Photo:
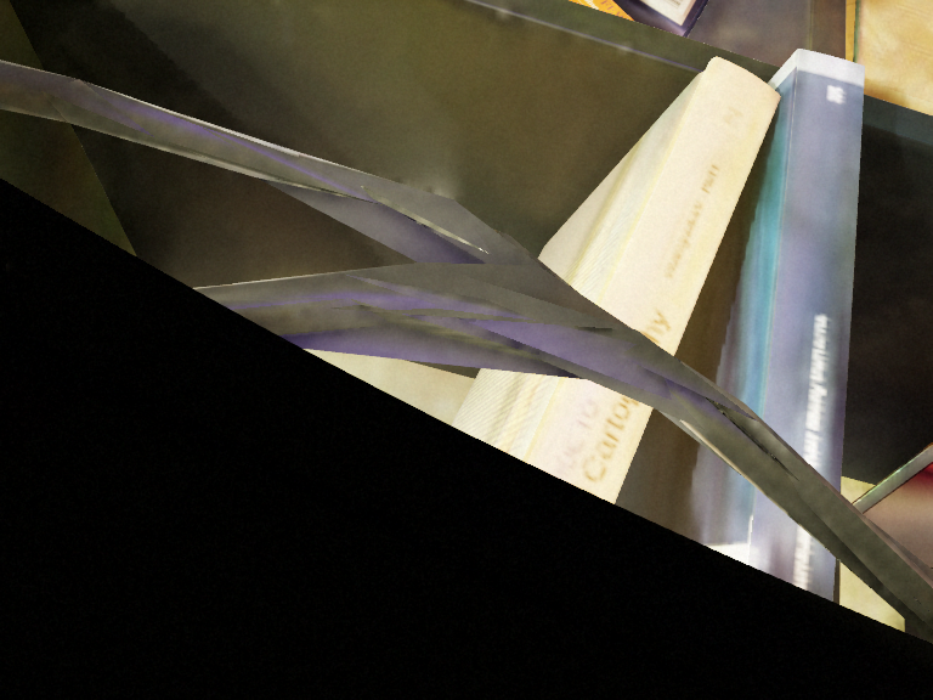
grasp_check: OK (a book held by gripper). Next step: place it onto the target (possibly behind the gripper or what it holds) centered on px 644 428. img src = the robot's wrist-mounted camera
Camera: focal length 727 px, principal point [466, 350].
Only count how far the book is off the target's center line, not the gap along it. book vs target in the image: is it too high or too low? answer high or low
low

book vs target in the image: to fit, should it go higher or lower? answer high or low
high

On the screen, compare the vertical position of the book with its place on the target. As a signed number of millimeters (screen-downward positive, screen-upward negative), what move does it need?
-15.1 mm

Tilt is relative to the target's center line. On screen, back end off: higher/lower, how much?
Higher, 15°

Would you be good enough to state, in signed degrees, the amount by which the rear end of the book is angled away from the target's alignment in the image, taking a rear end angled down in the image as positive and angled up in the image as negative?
-15°

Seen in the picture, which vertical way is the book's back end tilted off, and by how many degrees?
Up, 15°

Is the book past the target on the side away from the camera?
No

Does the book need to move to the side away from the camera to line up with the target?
Yes
